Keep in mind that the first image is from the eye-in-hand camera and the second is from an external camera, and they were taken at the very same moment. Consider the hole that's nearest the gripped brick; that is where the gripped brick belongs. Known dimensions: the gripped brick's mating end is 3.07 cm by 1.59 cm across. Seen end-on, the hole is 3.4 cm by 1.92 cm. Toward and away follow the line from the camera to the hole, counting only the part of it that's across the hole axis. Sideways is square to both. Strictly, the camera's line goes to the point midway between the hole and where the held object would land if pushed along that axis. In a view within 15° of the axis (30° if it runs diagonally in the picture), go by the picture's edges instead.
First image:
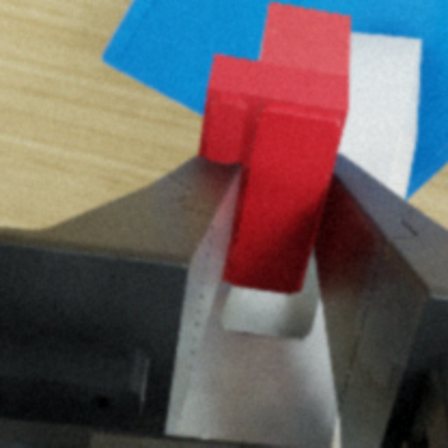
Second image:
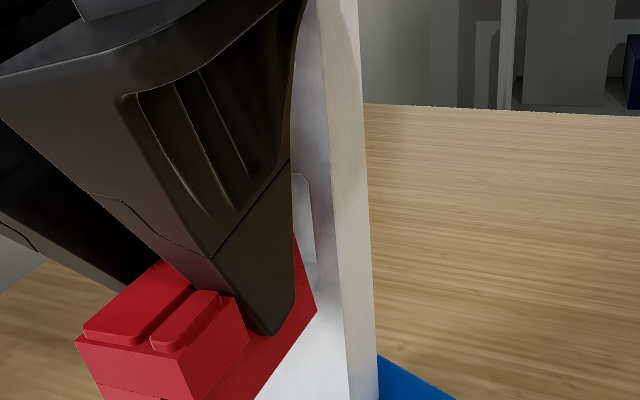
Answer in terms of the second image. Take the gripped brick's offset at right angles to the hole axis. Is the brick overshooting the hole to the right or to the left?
right
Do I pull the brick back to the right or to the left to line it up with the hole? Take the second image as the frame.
left
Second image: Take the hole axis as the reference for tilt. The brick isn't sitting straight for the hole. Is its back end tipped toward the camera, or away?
Away
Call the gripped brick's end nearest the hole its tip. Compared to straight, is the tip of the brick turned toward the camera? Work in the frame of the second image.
Yes
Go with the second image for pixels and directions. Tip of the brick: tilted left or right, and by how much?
Right by 9°
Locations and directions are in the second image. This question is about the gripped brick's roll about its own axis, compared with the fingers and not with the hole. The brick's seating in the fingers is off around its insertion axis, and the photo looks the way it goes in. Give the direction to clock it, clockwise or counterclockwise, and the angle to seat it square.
counterclockwise, 2°
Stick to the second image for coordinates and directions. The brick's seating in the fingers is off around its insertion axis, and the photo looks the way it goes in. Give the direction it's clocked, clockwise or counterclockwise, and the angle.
clockwise, 2°
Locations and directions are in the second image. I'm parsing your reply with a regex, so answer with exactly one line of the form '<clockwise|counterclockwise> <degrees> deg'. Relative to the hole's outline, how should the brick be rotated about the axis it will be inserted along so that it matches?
clockwise 9 deg
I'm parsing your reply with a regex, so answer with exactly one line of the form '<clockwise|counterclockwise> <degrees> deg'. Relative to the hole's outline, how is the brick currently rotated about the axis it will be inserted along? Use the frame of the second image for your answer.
counterclockwise 9 deg
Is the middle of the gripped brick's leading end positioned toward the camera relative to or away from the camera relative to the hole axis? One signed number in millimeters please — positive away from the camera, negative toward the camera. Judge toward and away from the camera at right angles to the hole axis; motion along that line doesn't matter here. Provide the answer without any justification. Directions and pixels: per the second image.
-1.8
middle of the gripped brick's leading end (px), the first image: [267, 238]
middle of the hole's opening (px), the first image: [282, 271]
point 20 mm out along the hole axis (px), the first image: [276, 205]
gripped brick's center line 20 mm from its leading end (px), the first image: [282, 169]
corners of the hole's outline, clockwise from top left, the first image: [258, 211], [340, 221], [309, 340], [217, 327]
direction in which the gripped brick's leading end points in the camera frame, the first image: [-0.19, 0.74, 0.64]
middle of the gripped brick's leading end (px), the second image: [273, 255]
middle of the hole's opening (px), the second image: [277, 233]
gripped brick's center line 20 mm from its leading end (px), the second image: [225, 307]
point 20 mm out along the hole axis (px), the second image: [248, 279]
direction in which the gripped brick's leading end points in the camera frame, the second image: [0.44, -0.48, 0.76]
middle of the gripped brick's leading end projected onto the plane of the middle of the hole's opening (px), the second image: [286, 232]
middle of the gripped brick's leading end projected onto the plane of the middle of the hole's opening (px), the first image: [270, 271]
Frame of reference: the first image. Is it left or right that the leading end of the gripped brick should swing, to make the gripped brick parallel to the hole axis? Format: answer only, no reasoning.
right
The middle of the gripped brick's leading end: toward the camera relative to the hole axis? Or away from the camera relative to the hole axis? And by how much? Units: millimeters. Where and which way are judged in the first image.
0.3 mm away
